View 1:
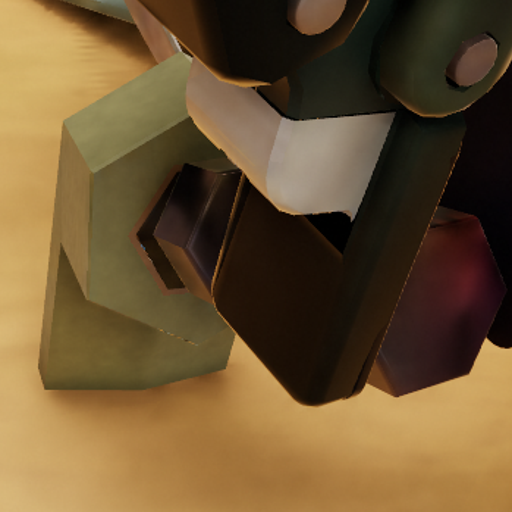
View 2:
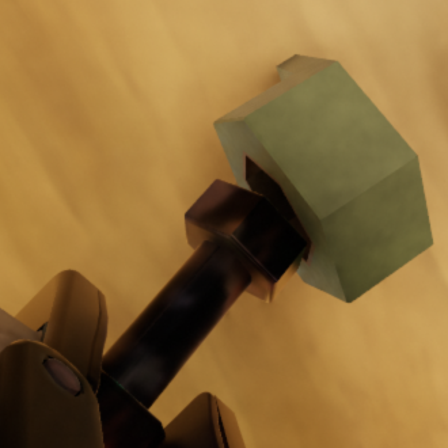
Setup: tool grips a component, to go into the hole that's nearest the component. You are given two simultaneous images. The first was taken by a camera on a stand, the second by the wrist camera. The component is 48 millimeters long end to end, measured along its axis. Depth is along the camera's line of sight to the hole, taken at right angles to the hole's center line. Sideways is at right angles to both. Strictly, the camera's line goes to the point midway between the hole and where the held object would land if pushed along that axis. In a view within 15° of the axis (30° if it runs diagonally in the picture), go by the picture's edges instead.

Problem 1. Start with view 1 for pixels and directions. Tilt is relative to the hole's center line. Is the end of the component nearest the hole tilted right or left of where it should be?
left
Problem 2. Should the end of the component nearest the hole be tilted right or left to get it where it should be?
right
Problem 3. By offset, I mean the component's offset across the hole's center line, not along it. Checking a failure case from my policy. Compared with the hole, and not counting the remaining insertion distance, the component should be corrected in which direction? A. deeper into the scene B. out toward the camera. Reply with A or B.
A
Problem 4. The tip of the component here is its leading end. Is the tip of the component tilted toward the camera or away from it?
away
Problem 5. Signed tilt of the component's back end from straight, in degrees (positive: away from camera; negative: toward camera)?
-3.0°
